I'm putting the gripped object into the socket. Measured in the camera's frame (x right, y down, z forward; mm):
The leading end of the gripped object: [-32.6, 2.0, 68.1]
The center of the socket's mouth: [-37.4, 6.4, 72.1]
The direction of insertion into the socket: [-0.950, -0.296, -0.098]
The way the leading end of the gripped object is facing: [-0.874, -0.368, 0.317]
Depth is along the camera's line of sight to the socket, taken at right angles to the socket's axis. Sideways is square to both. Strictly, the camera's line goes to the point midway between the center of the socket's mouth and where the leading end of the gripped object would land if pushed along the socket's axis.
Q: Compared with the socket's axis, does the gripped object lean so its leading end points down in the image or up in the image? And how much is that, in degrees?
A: 9.7° up

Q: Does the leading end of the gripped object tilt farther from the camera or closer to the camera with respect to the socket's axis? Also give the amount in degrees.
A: 22.8° farther

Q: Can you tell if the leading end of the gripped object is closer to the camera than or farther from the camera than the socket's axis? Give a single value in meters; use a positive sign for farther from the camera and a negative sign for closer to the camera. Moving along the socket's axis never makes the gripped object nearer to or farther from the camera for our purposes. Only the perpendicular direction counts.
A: -0.005

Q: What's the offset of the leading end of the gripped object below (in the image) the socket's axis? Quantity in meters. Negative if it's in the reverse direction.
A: -0.005
